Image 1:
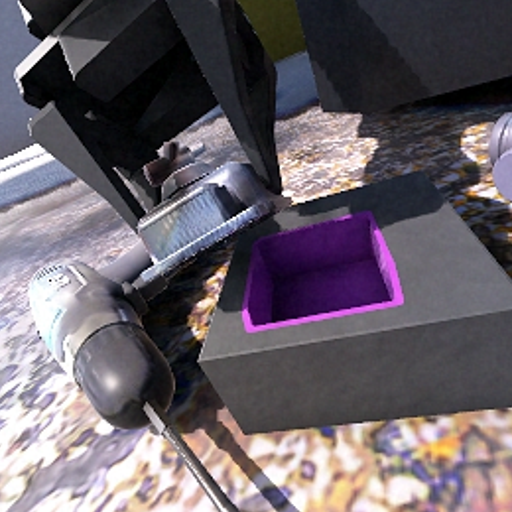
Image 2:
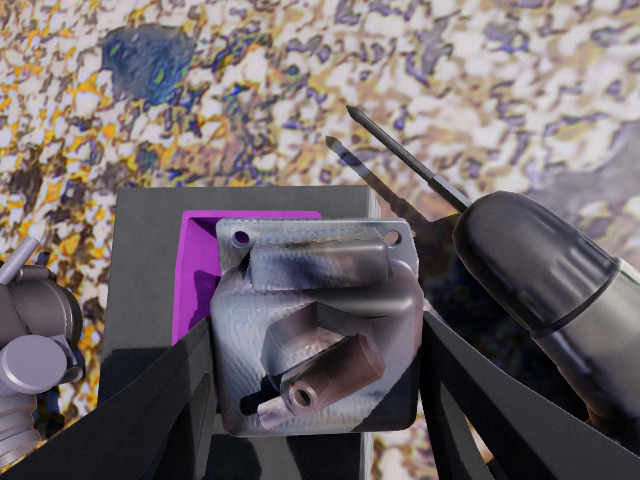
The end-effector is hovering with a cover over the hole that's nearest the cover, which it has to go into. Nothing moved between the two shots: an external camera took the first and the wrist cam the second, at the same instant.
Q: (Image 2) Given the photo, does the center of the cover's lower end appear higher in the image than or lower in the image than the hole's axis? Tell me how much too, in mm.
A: 11.5 mm lower
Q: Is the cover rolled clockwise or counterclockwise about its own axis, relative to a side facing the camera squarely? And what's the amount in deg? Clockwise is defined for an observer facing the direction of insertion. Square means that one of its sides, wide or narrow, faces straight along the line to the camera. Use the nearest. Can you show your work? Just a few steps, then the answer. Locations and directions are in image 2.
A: Across its leading end, its midline runs from [224, 323] to [415, 322]
Square to the camera, that would run from [224, 326] to [416, 320]
So it's rolled about 2° clockwise
So: 2° clockwise
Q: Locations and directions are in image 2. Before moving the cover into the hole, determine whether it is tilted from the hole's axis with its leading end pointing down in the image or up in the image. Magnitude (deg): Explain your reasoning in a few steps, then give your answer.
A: Leading end at [320, 323]
30 mm back along its center line: [322, 386]
If it were straight, that would be at [289, 337]
The difference has a component of 56.7 px down in the image
At about 4.43 px/mm, that's 56.7 / 4.43 = 12.8 mm
Its rear end leans asin(12.8 / 30) = 25° that way, so its leading end points up in the image
So: 25° up
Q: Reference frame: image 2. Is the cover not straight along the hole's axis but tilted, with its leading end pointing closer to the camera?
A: No
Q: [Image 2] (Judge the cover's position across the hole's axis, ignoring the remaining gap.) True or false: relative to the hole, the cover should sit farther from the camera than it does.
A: True
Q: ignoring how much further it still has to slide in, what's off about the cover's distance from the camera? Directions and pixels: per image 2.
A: it's too close
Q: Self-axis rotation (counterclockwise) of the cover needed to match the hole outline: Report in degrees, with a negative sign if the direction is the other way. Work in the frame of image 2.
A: 0
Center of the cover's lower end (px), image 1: [228, 241]
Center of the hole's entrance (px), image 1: [312, 263]
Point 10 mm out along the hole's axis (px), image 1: [306, 244]
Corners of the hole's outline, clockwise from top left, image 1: [257, 240], [369, 212], [399, 299], [237, 329]
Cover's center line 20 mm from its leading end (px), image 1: [205, 202]
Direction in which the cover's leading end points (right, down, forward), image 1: [0.49, 0.87, 0.08]
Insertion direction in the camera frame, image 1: [0.32, 0.81, 0.50]
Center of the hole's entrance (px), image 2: [248, 306]
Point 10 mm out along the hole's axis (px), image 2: [236, 308]
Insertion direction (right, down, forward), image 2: [0.24, 0.10, 0.97]
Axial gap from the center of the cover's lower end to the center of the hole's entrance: 20.2 mm
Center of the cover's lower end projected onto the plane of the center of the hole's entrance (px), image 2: [333, 317]
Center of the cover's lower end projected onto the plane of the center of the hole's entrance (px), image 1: [244, 276]
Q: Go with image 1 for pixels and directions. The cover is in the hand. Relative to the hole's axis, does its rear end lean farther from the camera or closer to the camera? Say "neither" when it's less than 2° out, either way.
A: Farther
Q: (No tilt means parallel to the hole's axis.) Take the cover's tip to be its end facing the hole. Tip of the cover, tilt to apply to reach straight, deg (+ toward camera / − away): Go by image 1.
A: -25°
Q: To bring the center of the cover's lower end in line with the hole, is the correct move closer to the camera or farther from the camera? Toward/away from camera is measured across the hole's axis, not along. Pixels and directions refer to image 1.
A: Closer
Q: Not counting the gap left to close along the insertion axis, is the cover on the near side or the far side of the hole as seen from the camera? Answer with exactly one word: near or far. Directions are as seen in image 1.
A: far
